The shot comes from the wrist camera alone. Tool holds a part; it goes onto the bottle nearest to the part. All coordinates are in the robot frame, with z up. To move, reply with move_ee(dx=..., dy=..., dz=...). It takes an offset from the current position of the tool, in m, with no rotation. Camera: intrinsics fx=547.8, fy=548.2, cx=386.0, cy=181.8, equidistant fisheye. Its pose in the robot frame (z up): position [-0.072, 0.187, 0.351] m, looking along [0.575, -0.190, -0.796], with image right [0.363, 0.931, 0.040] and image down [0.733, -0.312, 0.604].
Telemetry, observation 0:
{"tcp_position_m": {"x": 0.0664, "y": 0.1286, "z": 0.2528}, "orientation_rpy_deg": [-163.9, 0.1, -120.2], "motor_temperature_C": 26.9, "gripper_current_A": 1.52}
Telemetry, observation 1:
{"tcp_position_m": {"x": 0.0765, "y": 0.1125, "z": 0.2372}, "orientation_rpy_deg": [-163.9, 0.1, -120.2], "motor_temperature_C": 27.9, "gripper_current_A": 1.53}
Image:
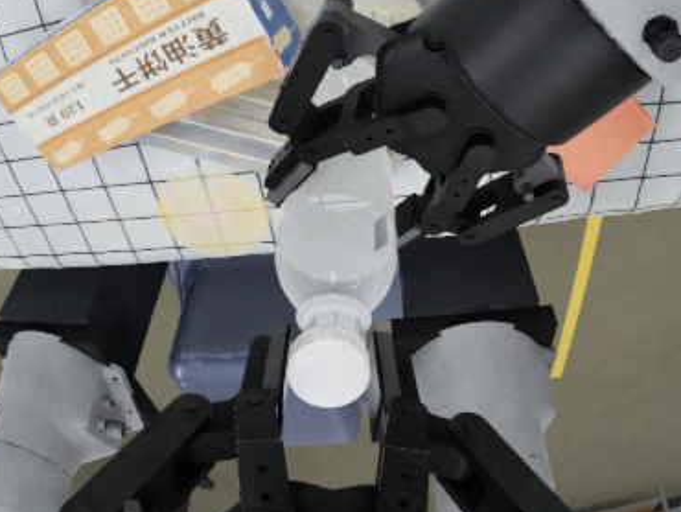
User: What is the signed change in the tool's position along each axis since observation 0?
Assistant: {"x": 0.0101, "y": -0.0161, "z": -0.0156}
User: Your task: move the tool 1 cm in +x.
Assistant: move_ee(dx=0.0100, dy=0.0000, dz=0.0000)
